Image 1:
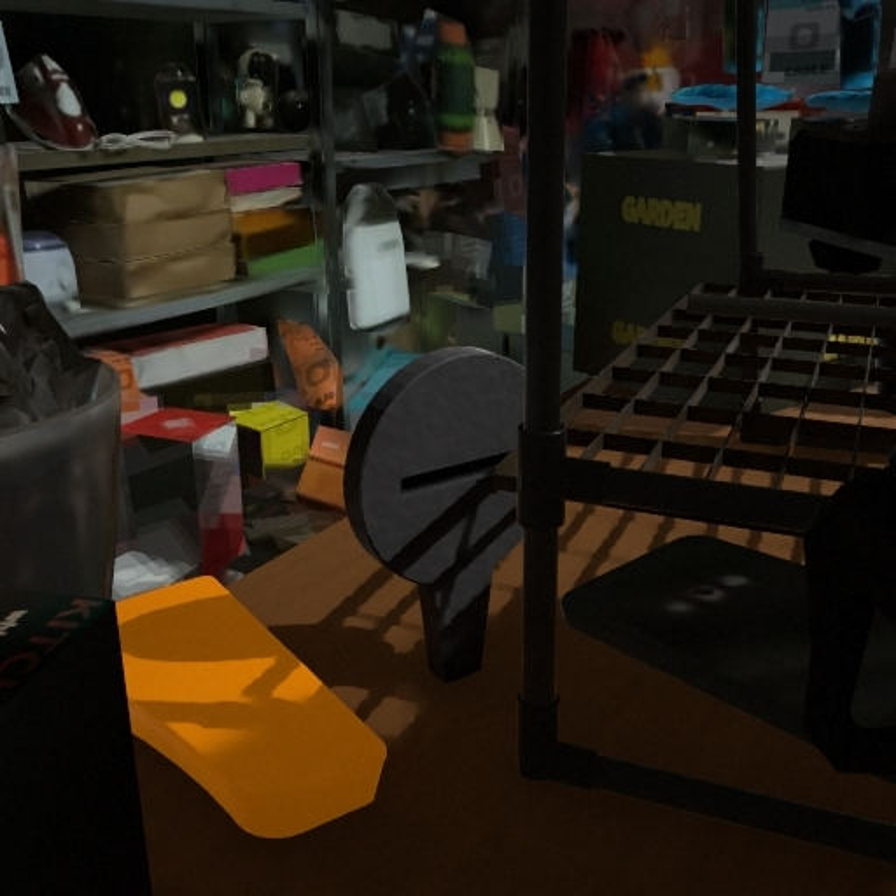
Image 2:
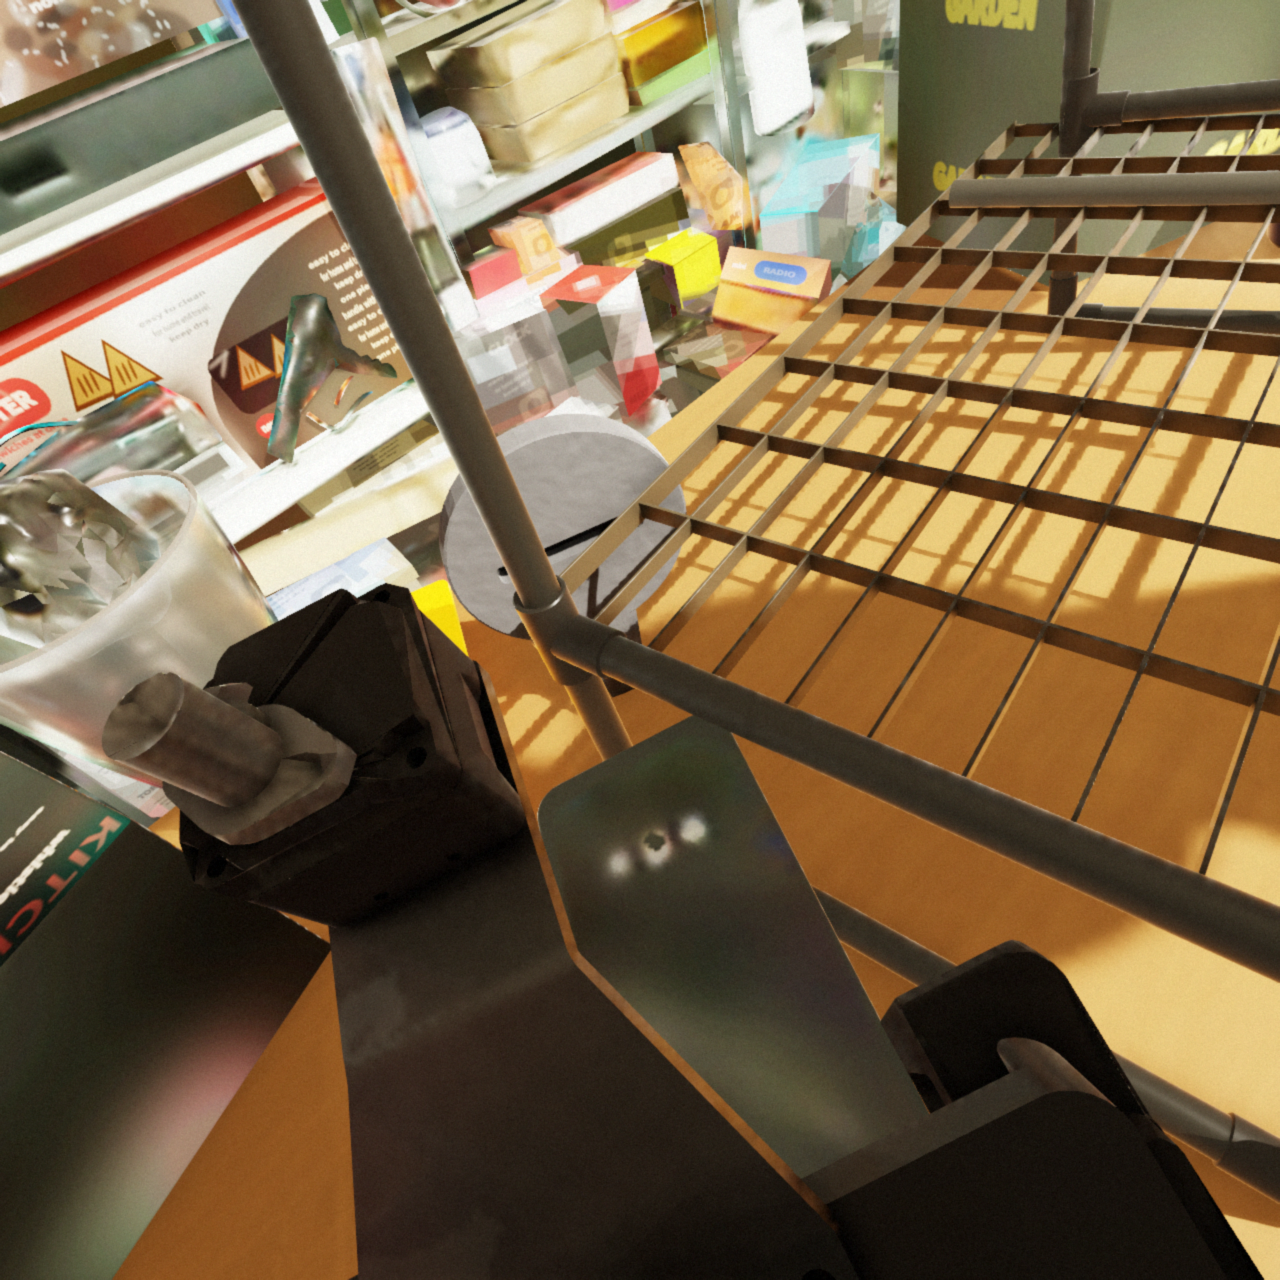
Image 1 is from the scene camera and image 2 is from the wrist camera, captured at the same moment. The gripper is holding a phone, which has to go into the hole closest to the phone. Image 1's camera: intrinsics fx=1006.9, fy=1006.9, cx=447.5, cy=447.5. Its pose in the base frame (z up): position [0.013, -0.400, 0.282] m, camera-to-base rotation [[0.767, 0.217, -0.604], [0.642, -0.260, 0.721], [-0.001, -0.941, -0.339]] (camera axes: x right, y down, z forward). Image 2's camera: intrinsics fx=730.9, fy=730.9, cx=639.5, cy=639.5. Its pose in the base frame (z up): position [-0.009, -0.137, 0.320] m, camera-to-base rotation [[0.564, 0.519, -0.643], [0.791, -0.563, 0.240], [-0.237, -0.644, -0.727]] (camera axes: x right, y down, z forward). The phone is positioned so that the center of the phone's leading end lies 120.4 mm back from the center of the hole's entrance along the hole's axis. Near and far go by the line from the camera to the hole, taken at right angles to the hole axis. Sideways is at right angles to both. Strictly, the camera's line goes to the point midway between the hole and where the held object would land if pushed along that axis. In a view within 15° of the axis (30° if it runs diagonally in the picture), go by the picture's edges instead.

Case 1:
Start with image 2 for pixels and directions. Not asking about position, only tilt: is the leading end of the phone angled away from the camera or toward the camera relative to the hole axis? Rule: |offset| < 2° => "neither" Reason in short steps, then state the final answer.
If it were straight, the phone would be seen about 55° from end-on
It's seen about 47° from end-on
Its back end leans 55 - 47 = 8° toward the camera, so its leading end points away from the camera
Answer: Away

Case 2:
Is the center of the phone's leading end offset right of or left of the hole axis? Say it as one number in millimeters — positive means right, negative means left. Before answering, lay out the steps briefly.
Leading end at [628, 756], hole at [571, 546]
Gap along the axis ≈ 120.4 mm
Pushed straight in, it lands at [540, 557]
Its miss has a component of 32.5 px left
Scale that way ≈ 2.19 px/mm
Offset = 32.5 / 2.19 = 14.8 mm
Answer: -14.8

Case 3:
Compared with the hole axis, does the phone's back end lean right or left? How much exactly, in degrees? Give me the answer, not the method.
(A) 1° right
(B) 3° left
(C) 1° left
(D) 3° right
B

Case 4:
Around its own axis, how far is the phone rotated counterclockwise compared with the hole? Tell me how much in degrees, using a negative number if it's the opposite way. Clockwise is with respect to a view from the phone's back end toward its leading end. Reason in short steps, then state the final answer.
Across its leading end, its midline runs from [550, 796] to [707, 715]
Matched to the hole, that would run from [545, 790] to [710, 723]
So it's rolled about 8° counterclockwise
Answer: 8
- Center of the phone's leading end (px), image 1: [625, 573]
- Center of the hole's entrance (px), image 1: [465, 472]
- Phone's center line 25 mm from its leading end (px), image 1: [673, 592]
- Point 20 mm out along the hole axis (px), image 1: [491, 485]
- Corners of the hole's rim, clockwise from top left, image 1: [401, 478], [524, 447], [523, 467], [401, 499]
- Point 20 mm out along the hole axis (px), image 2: [584, 571]
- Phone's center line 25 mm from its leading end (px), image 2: [647, 811]
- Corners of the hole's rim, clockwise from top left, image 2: [495, 569], [639, 506], [644, 523], [504, 585]
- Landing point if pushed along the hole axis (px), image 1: [439, 476]
